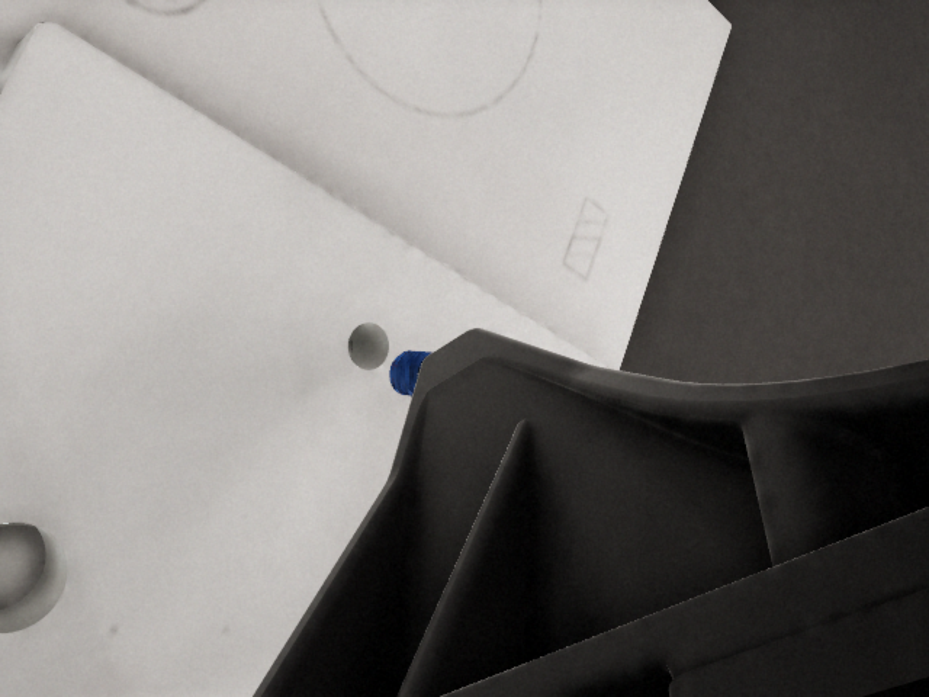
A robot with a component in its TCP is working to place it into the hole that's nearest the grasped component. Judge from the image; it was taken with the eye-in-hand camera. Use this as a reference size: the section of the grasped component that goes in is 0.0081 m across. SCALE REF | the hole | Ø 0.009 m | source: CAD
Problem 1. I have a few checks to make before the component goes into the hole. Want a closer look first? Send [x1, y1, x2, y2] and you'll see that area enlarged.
[300, 290, 480, 470]
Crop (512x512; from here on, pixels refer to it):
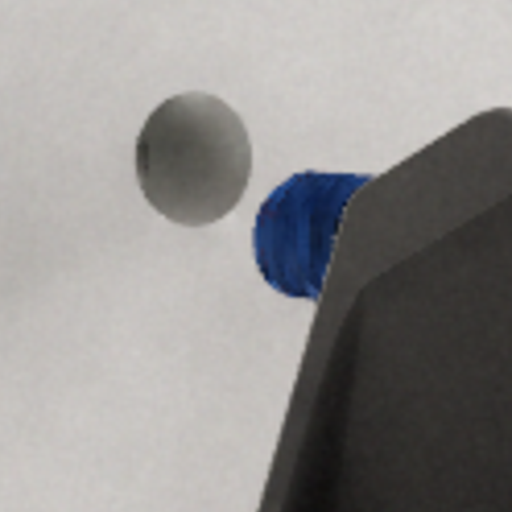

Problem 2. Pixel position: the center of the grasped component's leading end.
(303, 234)

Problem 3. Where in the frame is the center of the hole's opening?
(195, 158)

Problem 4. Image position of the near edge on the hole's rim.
(137, 156)

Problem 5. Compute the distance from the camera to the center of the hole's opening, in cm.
18.9 cm

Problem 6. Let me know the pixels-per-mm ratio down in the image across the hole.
14.7

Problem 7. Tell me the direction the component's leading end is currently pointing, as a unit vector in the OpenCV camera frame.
[-0.62, -0.04, 0.78]

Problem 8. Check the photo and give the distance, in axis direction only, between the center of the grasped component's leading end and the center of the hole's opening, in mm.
15.2 mm

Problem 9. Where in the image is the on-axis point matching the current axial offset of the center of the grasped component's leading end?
(319, 160)

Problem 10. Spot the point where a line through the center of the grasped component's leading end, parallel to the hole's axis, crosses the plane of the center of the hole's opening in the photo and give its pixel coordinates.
(180, 227)

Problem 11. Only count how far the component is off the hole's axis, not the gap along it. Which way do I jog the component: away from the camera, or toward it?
away

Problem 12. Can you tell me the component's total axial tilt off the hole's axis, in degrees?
2.7°
